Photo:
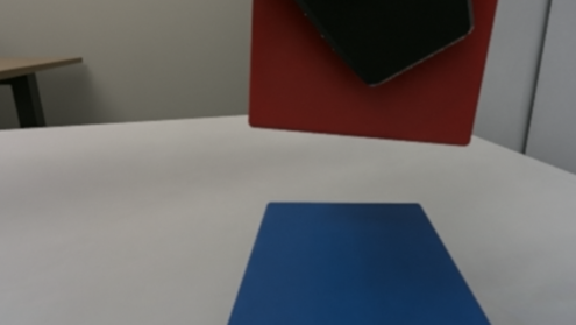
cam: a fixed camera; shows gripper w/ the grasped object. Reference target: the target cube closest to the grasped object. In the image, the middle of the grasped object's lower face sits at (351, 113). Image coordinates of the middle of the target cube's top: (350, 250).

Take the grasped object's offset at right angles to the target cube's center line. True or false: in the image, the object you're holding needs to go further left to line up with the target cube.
False
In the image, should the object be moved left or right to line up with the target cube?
Right
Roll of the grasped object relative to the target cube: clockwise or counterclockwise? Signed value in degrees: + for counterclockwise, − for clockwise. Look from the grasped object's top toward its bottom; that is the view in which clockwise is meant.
-1.5
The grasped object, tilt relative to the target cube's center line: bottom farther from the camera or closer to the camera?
closer
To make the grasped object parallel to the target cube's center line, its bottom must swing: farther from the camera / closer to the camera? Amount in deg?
farther, 1.5 degrees
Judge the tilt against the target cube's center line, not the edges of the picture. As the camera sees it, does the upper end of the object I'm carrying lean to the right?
Yes
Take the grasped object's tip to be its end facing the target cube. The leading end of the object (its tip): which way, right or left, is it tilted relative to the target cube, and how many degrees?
Left, 4.0°
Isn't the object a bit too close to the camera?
No
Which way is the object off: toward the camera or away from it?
Away from the camera, 19 mm.
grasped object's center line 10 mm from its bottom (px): (355, 77)
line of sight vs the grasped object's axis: 78.1 degrees
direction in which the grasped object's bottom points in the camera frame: [-0.09, 0.97, 0.22]
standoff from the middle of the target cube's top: 29 mm
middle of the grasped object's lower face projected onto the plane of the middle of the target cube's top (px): (348, 208)
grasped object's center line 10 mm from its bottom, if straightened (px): (352, 77)
